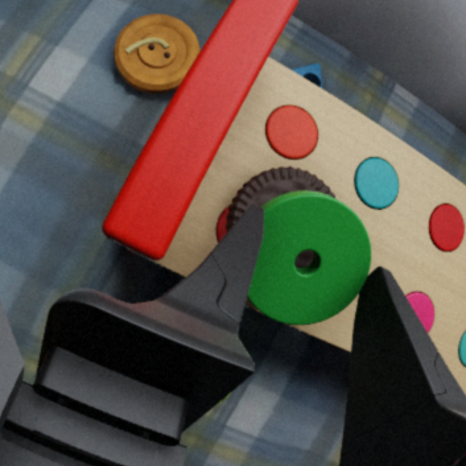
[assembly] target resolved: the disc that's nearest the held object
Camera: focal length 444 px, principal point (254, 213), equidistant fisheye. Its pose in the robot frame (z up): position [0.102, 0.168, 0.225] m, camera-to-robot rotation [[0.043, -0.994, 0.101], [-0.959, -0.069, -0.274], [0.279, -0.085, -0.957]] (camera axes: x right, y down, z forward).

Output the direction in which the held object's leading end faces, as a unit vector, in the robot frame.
[0.30, -0.12, -0.95]

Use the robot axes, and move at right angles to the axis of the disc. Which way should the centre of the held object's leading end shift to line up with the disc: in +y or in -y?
-y

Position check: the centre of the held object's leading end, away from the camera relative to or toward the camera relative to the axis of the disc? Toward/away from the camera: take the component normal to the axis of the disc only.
Toward

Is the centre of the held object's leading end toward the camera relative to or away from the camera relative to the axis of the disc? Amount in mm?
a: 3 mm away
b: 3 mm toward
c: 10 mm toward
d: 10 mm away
b

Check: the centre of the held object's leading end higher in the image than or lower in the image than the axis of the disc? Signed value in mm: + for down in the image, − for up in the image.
10

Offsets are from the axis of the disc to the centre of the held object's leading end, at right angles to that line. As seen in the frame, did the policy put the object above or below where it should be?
Below

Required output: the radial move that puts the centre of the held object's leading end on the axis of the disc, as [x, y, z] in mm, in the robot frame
[10.0, -2.0, 0.0]

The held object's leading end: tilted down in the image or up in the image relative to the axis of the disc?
Up

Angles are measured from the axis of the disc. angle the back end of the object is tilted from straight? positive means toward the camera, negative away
+9°

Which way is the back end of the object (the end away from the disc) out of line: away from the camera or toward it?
Toward it

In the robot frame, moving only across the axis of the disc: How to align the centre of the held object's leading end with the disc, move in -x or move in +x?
+x
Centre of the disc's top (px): (291, 228)
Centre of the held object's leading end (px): (301, 255)
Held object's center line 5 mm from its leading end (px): (305, 260)
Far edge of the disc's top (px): (345, 224)
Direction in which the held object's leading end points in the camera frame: [-0.14, -0.21, 0.97]
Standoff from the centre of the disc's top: 16 mm
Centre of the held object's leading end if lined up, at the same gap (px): (308, 225)
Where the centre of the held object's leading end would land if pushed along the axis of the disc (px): (284, 255)
